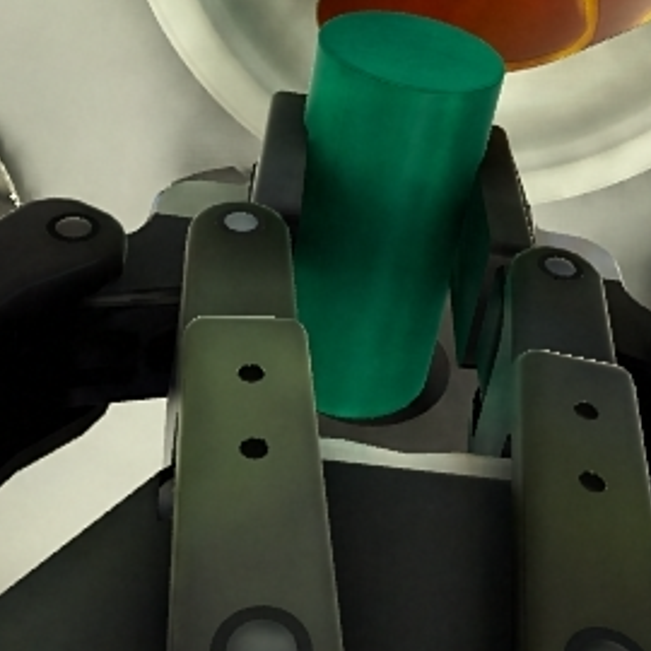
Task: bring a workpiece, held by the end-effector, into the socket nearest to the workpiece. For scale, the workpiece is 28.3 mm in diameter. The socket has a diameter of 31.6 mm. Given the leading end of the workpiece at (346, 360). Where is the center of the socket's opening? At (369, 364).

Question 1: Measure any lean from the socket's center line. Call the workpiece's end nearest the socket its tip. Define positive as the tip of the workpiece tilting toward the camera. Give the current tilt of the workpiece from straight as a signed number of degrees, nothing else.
3

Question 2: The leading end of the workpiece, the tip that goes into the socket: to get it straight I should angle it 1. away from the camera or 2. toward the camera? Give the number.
1

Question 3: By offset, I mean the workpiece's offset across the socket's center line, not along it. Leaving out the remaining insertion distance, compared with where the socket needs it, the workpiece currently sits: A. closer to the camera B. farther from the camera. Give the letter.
A

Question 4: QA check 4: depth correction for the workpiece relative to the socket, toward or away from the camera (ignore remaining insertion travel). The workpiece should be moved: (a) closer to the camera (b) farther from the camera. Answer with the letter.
b

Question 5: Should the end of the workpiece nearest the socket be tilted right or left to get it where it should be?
right

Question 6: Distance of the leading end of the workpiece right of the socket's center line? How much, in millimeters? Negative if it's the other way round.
-4

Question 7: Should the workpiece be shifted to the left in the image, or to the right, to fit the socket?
It should be shifted to the right.
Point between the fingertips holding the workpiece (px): (380, 162)
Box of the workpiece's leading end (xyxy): [264, 308, 426, 419]
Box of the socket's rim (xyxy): [287, 310, 449, 426]
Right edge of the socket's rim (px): (450, 370)
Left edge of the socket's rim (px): (287, 357)
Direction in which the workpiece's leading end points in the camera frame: [-0.19, 0.89, 0.42]
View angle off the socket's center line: 47°
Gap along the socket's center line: 16 mm
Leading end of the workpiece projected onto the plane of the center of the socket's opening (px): (340, 427)
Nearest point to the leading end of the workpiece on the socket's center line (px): (375, 299)
